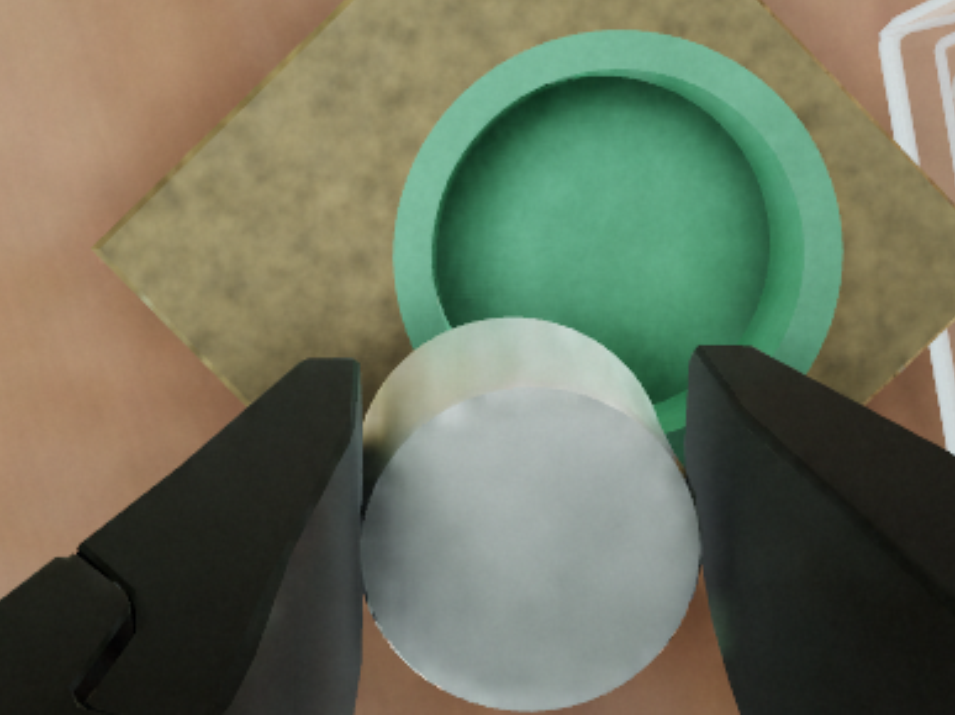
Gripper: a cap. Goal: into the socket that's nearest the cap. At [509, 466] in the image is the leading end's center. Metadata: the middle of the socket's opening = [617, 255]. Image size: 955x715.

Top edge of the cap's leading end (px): [511, 315]
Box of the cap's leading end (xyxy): [356, 315, 663, 612]
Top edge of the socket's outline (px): [619, 68]
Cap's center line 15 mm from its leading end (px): [526, 535]
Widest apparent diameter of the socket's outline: 373 px
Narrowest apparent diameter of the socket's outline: 367 px
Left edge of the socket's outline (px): [431, 255]

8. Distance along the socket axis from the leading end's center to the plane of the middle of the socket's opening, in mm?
Hard to tell from nearly end-on: roughly 0 to 7 mm. A look from the side would settle it.
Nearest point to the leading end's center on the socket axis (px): [624, 259]
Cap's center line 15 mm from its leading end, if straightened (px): [525, 516]
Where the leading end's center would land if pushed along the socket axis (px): [506, 455]

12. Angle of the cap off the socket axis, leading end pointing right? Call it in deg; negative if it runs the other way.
-0.3

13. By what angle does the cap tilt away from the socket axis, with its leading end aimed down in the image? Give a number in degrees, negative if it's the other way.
-5.0

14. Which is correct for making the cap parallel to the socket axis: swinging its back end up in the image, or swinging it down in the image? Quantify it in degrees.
Up, 5.0 degrees

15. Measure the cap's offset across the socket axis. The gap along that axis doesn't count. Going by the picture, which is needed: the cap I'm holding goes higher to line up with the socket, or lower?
higher

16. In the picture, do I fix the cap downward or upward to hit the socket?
Fix it upward in the picture.
